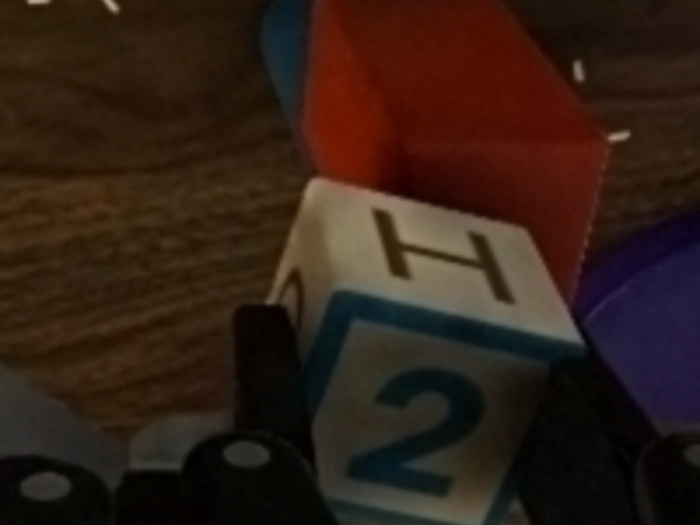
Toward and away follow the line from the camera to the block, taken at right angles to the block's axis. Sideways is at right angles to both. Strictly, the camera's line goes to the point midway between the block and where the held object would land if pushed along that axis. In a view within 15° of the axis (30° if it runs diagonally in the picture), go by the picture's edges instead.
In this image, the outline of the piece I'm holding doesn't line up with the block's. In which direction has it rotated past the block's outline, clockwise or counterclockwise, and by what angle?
Clockwise, 13°.
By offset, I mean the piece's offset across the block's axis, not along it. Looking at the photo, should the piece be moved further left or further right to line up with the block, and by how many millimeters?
Further right, 17.1 mm
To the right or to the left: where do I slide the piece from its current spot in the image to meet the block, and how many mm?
To the right, 17.1 mm
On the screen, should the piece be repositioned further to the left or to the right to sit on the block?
It should be repositioned further to the right.
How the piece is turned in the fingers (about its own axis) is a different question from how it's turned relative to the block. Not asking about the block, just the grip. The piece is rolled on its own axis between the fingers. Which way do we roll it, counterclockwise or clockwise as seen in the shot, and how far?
Counterclockwise, 13°
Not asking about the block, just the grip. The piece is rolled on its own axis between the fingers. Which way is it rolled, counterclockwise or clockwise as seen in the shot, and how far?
Clockwise, 13°
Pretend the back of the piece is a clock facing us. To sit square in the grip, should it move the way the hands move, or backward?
It should move backward, 13°.
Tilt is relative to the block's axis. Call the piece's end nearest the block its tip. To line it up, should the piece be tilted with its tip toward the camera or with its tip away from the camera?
Tilt it 8° with its tip toward the camera.
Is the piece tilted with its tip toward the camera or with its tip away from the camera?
It's tilted 8° with its tip away from the camera.
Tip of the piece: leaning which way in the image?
Right
